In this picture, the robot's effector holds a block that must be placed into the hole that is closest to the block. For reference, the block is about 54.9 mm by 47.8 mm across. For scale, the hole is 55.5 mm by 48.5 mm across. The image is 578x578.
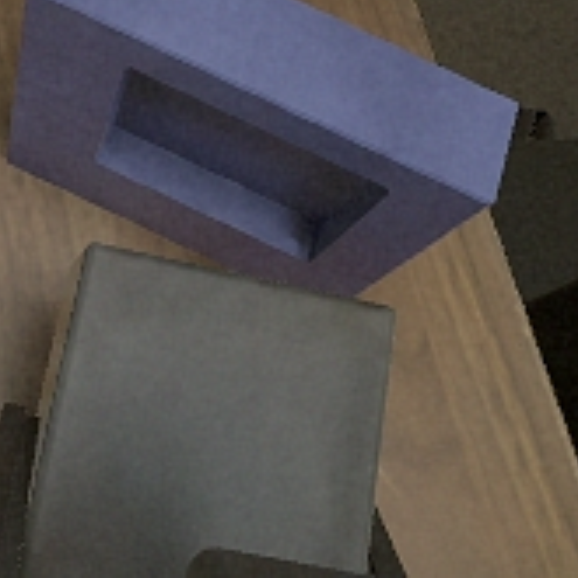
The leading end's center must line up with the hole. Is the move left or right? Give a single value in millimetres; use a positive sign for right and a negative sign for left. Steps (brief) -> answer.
Leading end at (217, 281), hole at (227, 174)
Gap along the axis ≈ 24.5 mm
Pushed straight in, it lands at (259, 175)
Its miss has a component of 30.6 px right
Scale that way ≈ 4.83 px/mm
Offset = 30.6 / 4.83 = 6.3 mm
So: -6.3

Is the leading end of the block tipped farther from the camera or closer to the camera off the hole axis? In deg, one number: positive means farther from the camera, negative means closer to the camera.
-14

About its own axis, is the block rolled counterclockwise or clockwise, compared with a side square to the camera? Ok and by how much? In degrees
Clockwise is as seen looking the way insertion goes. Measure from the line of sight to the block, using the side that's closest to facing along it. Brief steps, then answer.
Across its leading end, its midline runs from (78, 251) to (352, 310)
Square to the camera, that would run from (79, 254) to (359, 309)
So it's rolled about 11° clockwise
So: clockwise, 11 degrees

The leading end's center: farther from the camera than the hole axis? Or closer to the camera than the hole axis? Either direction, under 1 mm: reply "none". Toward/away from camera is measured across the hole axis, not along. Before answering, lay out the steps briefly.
Leading end at (217, 281), hole at (227, 174)
Gap along the axis ≈ 24.5 mm
Pushed straight in, it lands at (259, 175)
Its miss has a component of 11.9 px closer to the camera
Scale that way ≈ 2.11 px/mm
Offset = 11.9 / 2.11 = 5.6 mm
So: closer

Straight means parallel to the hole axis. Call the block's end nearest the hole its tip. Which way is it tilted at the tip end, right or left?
left

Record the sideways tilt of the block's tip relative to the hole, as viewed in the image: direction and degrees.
Left, 12°
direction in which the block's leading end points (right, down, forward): [0.19, -0.94, 0.29]
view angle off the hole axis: 64 degrees
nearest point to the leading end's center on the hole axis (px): (184, 277)
